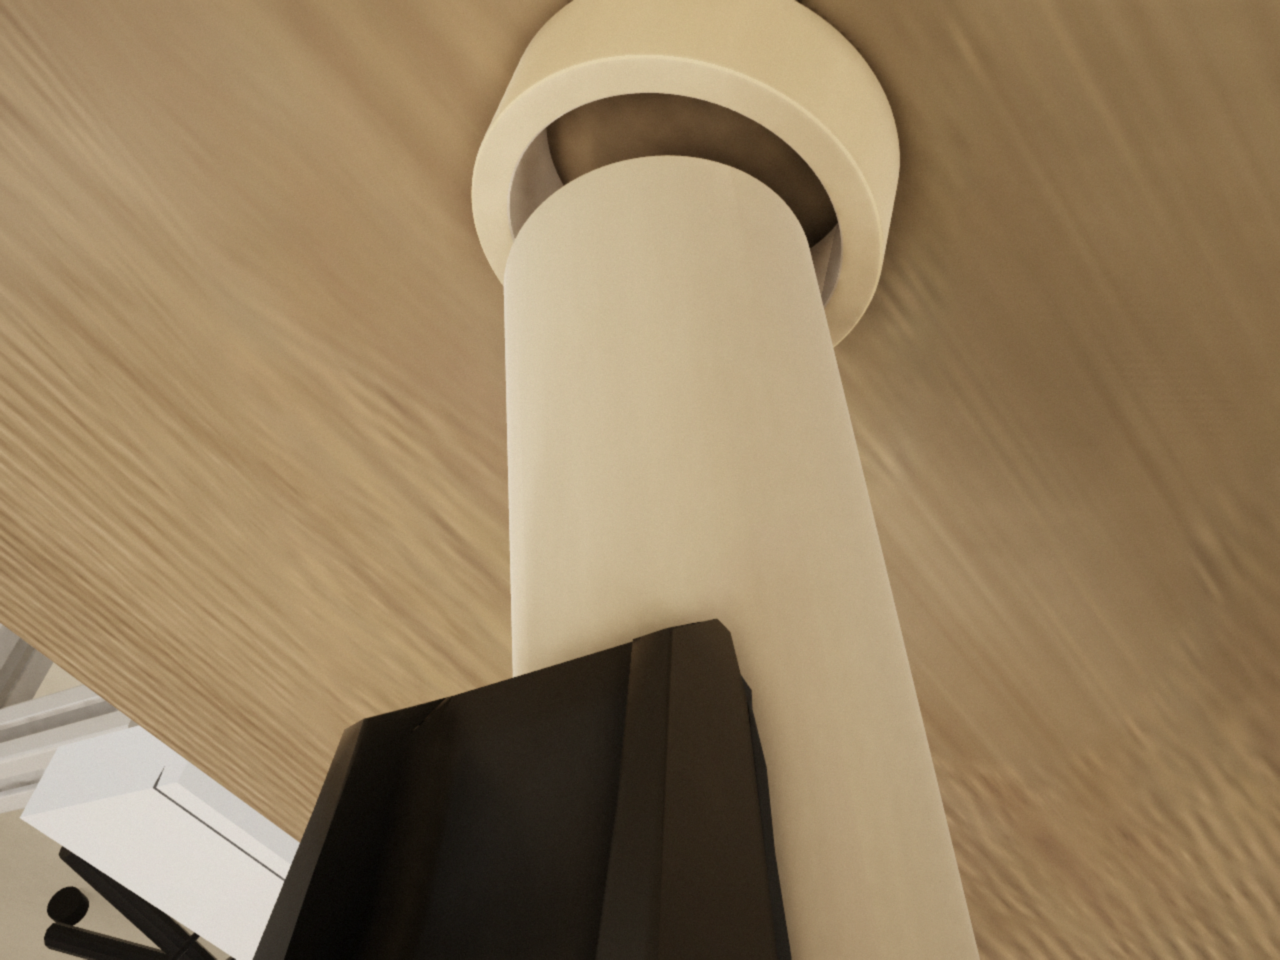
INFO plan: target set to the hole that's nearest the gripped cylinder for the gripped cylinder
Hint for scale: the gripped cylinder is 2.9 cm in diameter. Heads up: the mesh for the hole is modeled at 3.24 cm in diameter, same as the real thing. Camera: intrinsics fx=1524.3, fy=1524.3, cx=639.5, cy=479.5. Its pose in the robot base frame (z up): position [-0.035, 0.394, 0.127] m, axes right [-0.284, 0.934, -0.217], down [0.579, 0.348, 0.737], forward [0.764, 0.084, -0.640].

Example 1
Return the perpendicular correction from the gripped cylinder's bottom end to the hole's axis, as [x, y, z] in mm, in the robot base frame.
[0.0, 0.0, 0.0]
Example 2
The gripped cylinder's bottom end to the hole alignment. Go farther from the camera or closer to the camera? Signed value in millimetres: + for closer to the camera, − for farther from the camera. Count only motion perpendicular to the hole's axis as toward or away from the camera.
0.0
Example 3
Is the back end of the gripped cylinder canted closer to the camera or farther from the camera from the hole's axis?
closer
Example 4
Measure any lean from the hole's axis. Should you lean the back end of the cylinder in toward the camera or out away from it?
away
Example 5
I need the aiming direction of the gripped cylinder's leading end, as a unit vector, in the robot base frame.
[0.13, -0.26, -0.96]
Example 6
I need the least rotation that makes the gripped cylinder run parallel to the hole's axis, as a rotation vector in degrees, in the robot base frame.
[15, 7, 0]
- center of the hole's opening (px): (671, 239)
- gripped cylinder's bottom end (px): (658, 283)
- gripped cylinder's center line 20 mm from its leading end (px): (677, 432)
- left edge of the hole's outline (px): (510, 186)
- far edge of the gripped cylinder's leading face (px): (626, 394)
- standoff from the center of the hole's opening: 6.5 mm
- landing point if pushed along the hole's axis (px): (672, 239)
